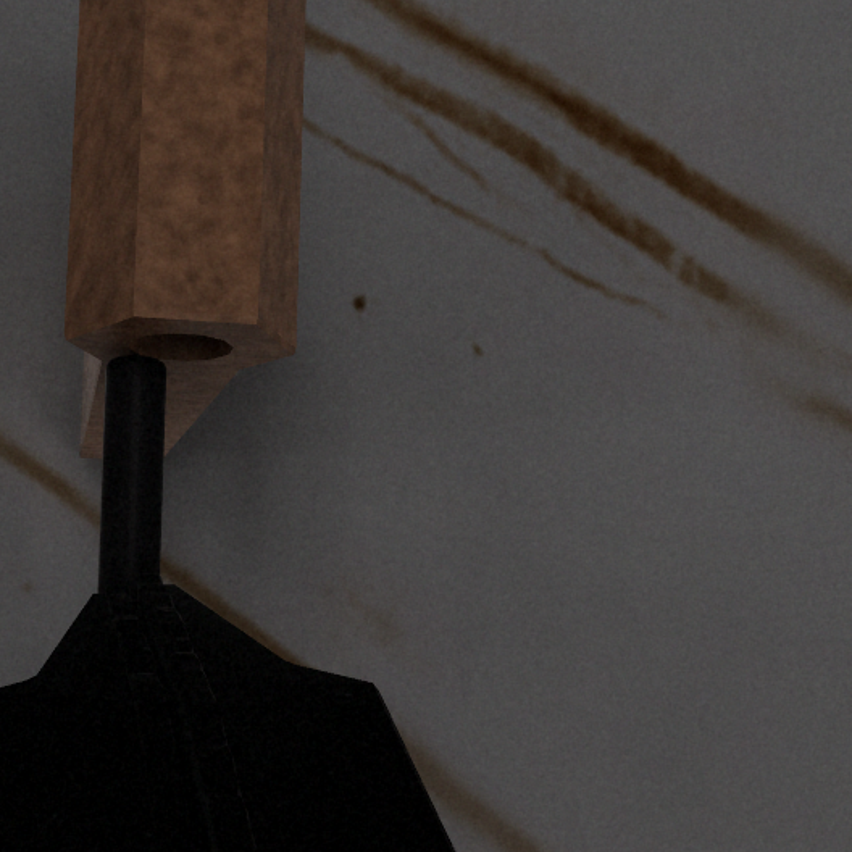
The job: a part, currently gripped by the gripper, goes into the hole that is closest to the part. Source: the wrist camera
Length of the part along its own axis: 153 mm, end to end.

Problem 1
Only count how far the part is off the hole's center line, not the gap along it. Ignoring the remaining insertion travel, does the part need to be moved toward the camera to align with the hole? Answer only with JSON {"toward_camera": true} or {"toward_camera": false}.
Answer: {"toward_camera": true}

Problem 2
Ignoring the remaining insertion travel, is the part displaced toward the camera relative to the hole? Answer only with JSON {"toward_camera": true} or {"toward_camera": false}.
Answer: {"toward_camera": false}

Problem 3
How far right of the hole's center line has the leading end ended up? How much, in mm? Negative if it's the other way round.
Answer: -4.1
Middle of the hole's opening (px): [180, 347]
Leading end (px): [136, 360]
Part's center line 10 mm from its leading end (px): [132, 465]
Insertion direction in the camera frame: [0.04, -0.99, 0.11]
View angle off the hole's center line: 75 deg
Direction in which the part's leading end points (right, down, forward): [0.04, -0.99, 0.10]

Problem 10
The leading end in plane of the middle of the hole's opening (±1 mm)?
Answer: Yes
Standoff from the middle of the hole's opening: 0.6 mm
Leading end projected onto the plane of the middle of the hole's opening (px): [136, 354]
